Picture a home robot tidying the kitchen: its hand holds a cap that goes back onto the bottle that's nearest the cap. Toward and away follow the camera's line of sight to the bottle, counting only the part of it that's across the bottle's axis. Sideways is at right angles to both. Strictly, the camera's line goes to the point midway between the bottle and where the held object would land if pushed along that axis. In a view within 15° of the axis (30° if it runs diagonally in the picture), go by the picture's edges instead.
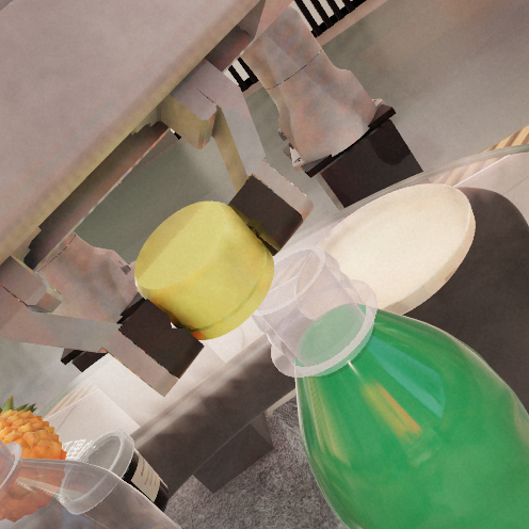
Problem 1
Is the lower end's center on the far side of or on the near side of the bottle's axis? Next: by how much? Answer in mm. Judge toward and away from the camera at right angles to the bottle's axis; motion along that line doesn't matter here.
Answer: Far side, 7.1 mm

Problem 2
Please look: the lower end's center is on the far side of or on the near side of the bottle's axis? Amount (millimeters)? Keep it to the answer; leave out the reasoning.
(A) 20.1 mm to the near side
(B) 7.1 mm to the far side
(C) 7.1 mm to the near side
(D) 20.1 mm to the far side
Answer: B

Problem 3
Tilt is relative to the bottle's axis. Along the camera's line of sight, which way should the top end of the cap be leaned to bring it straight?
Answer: Away from the camera

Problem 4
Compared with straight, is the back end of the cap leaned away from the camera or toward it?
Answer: Toward the camera

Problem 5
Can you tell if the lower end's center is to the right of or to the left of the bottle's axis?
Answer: Left

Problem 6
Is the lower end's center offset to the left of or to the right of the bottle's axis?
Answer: Left

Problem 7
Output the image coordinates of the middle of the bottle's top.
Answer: [284, 278]

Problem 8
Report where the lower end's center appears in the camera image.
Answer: [223, 288]

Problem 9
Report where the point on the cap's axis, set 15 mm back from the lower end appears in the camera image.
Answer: [189, 253]

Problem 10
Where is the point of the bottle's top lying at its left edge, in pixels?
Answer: [246, 311]

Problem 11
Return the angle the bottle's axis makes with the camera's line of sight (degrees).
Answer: 64.3°

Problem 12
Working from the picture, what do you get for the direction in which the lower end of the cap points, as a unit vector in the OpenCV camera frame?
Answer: [0.50, 0.65, 0.58]

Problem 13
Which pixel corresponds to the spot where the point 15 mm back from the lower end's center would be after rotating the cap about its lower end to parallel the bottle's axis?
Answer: [187, 247]

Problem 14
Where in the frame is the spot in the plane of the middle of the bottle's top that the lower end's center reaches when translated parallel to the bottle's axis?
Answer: [237, 304]
